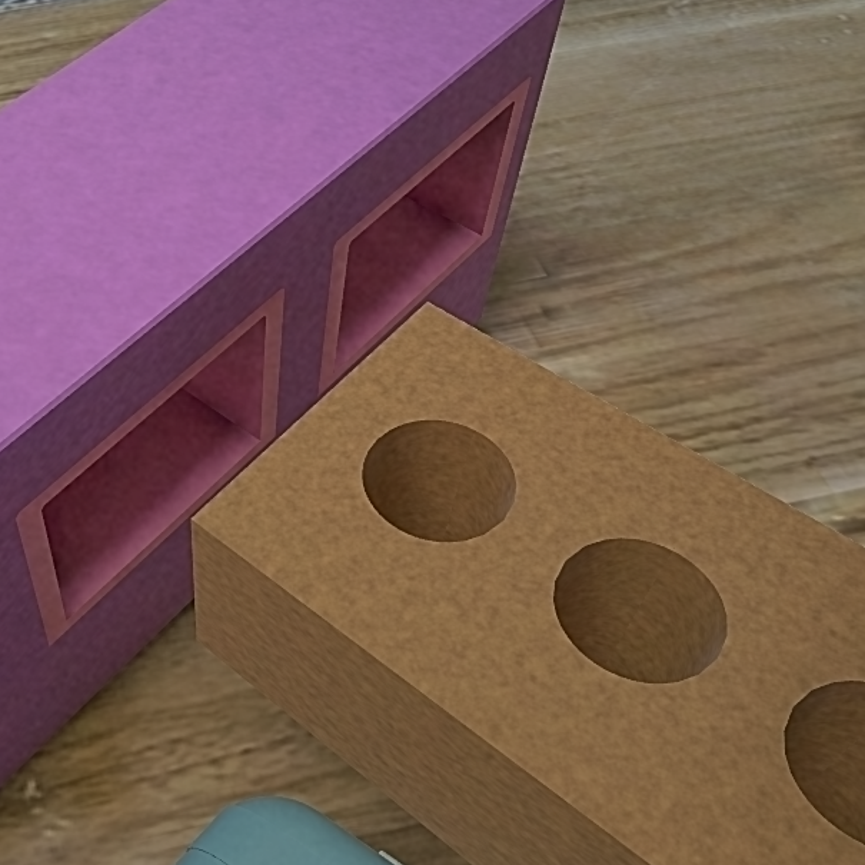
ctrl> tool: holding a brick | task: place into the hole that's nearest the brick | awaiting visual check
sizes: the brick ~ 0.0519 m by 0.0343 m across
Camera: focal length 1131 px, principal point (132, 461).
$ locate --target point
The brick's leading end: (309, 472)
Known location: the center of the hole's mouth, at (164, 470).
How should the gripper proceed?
Move the brick 13.1 mm toward the bottom of the picture and 13.2 mm away from the viewer. Then push it straight in.
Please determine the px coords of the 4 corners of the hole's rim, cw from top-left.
(40, 508), (266, 314), (260, 440), (66, 620)
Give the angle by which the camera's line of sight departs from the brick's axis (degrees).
70°
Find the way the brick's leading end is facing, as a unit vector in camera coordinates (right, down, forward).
[-0.71, -0.53, 0.46]
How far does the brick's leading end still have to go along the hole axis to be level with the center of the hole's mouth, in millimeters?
26.3 mm
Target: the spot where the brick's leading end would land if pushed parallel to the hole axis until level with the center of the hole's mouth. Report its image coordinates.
(181, 386)
